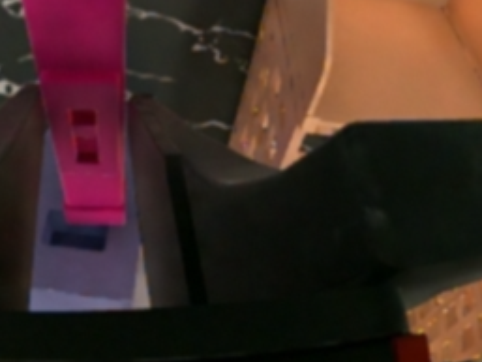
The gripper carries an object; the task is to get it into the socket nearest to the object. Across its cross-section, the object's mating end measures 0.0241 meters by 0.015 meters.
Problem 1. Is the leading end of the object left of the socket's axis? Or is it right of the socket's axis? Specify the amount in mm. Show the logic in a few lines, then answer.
Leading end at x=96, y=208, socket at x=75, y=229
Gap along the axis ≈ 8.6 mm
Pushed straight in, it lands at x=96, y=220
Its miss has a component of 21.8 px right
Scale that way ≈ 2.35 px/mm
Offset = 21.8 / 2.35 = 9.3 mm
Answer: 9.3 mm right

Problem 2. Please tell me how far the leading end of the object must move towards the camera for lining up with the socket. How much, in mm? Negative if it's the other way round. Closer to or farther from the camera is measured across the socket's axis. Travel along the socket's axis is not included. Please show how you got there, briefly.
Leading end at x=96, y=208, socket at x=75, y=229
Gap along the axis ≈ 8.6 mm
Pushed straight in, it lands at x=96, y=220
Its miss has a component of 8.2 px farther from the camera
Scale that way ≈ 1.95 px/mm
Offset = 8.2 / 1.95 = 4.2 mm
Answer: 4.2

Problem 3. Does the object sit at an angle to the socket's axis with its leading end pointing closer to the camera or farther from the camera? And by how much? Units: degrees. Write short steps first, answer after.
Leading end at x=96, y=208
50 mm back along its center line: x=91, y=151
If it were straight, that would be at x=92, y=124
The difference has a component of 24.6 px closer to the camera
At about 2.18 px/mm, that's 24.6 / 2.18 = 11.3 mm
Its back end leans asin(11.3 / 50) = 13° that way, so its leading end points farther from the camera
Answer: 13° farther

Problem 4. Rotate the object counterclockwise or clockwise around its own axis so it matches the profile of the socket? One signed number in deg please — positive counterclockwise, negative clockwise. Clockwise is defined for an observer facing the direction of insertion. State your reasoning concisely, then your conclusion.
Across its leading end, its midline runs from x=67, y=207 to x=125, y=209
Matched to the socket, that would run from x=67, y=204 to x=124, y=212
So it's rolled about 6° counterclockwise
Answer: -6

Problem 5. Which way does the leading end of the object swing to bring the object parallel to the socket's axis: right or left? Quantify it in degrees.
1° left

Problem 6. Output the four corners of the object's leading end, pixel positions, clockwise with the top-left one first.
x=68, y=191, x=125, y=192, x=124, y=226, x=66, y=224

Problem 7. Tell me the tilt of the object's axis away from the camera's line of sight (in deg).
22

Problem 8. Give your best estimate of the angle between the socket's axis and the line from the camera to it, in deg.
33

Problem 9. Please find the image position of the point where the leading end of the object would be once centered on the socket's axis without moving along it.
x=74, y=218
